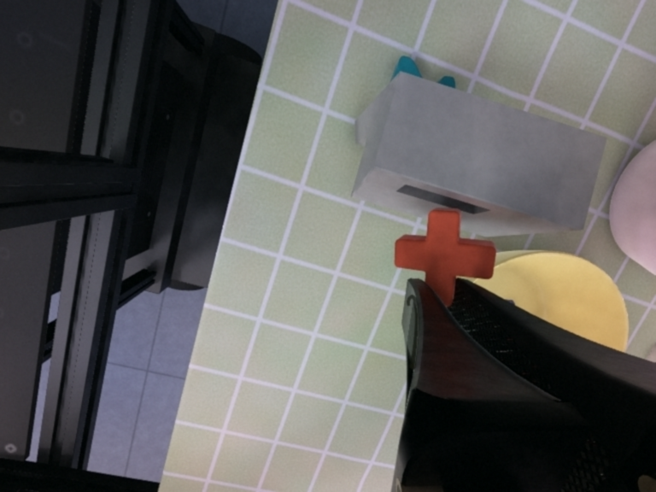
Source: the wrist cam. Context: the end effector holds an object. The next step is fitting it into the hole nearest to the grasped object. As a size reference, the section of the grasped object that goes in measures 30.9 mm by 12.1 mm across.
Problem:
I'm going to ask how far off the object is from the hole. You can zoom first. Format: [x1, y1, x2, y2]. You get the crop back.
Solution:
[370, 120, 550, 300]
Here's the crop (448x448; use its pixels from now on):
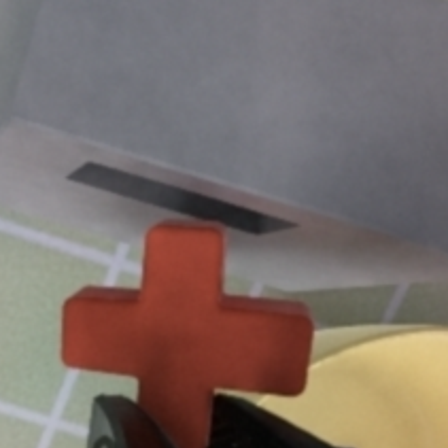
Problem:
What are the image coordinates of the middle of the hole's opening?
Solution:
(178, 200)
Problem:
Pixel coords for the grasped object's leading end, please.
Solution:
(188, 222)
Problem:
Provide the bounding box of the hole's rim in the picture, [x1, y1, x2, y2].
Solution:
[63, 160, 304, 235]
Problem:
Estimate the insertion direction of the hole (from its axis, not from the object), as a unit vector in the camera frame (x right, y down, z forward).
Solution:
[0.27, -0.96, 0.03]
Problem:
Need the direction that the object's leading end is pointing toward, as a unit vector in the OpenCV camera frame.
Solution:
[-0.01, -0.98, -0.21]
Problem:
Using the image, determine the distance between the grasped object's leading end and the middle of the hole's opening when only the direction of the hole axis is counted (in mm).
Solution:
3.9
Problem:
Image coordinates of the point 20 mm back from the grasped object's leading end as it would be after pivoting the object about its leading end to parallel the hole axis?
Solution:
(150, 361)
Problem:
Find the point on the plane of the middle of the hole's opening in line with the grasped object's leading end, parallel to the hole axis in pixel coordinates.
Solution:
(195, 195)
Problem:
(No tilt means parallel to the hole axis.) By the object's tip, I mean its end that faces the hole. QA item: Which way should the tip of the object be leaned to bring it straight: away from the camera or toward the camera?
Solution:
The tip should be leaned 18° away from the camera.
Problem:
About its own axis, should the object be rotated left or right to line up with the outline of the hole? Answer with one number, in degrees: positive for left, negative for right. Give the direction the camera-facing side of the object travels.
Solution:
-28
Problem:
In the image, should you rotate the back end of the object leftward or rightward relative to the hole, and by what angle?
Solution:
Leftward, 11°
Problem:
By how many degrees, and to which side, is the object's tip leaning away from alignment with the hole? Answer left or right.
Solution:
11 degrees, left
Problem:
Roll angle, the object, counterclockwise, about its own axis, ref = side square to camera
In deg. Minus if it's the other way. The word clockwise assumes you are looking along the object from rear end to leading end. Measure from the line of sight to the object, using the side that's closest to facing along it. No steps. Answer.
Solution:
5
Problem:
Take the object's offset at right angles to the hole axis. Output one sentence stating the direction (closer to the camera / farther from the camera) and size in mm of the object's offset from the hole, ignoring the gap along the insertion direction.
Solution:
The object is 4.6 mm closer to the camera.
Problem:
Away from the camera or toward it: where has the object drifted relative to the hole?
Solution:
Toward it
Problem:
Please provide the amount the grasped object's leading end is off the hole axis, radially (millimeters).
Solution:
5.1
